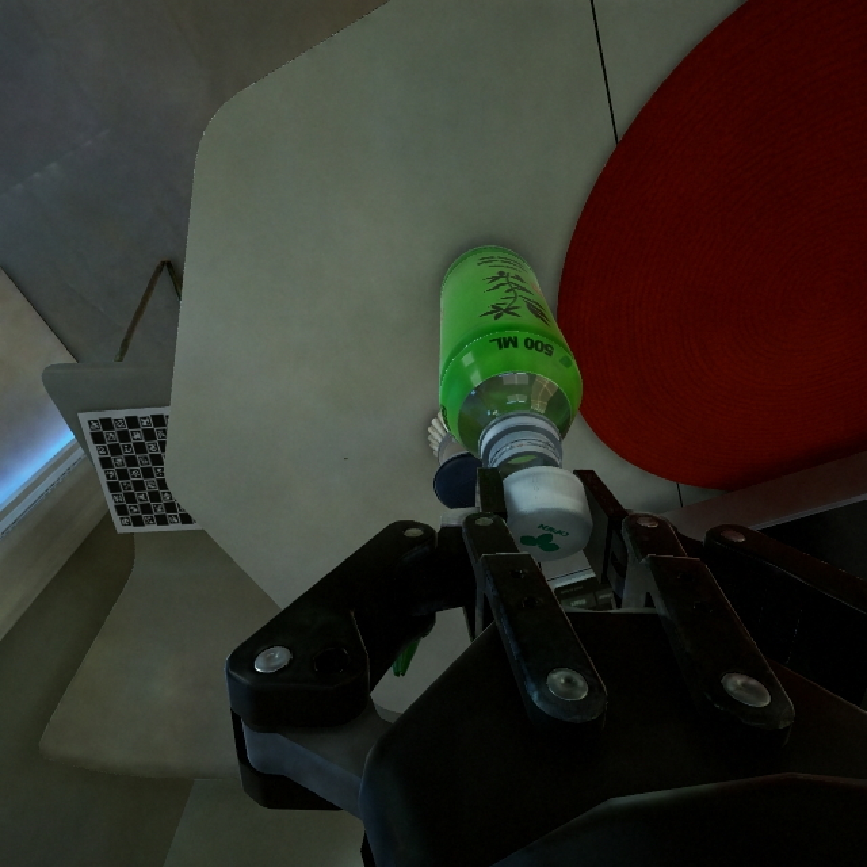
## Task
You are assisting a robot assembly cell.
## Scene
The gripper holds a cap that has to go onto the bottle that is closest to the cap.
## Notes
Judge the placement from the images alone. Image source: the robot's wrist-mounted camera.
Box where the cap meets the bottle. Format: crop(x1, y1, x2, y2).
crop(420, 380, 610, 570)
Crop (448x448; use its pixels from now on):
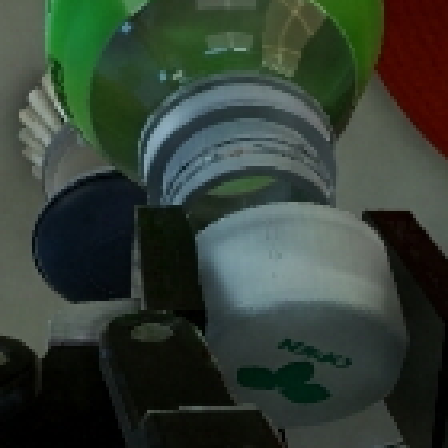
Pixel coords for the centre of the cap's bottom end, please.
(279, 269)
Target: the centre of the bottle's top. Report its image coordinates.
(252, 232)
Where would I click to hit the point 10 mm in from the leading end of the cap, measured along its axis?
(289, 326)
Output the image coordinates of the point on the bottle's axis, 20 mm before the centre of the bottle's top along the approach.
(271, 326)
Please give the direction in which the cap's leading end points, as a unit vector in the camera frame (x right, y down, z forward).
[0.02, -0.68, 0.73]
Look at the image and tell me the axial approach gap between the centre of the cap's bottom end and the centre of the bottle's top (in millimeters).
13
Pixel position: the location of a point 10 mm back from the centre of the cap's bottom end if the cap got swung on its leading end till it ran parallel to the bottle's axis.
(290, 319)
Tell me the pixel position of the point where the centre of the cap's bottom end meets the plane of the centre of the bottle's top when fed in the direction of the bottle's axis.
(266, 213)
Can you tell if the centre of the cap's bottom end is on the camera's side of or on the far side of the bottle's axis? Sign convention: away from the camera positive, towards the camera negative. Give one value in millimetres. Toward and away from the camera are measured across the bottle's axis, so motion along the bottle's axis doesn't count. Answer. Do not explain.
-3
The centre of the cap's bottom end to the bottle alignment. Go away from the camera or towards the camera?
Away
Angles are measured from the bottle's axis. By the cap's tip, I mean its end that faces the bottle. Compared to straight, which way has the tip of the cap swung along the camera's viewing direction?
Toward the camera
